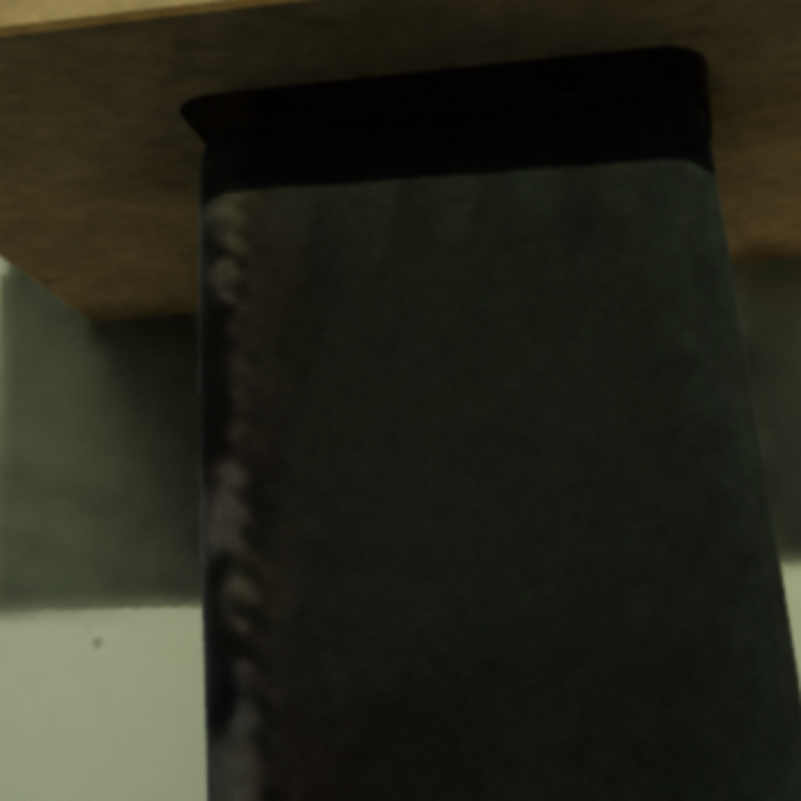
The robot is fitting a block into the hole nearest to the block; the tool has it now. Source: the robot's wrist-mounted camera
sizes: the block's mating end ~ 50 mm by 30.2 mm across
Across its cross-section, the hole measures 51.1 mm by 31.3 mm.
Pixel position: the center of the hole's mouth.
[456, 126]

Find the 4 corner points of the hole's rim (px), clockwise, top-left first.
[168, 98], [713, 37], [710, 151], [248, 198]

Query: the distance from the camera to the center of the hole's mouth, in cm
16.5 cm

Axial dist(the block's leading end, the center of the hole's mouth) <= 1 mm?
yes

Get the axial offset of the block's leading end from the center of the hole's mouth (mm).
0.1

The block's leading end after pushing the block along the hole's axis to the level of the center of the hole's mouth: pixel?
[456, 139]

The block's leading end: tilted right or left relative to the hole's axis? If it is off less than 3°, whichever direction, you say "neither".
neither

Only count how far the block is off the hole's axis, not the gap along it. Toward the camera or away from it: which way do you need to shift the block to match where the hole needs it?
Toward

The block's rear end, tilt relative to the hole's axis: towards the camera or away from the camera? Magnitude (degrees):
1° away

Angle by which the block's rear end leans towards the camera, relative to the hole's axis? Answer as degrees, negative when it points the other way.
-1

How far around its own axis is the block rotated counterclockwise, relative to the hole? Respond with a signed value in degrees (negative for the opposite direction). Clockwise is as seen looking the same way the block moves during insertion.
-1

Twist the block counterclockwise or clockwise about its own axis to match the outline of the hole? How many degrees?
1° counterclockwise

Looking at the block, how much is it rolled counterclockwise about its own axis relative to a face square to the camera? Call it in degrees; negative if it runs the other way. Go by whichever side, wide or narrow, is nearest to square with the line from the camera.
4
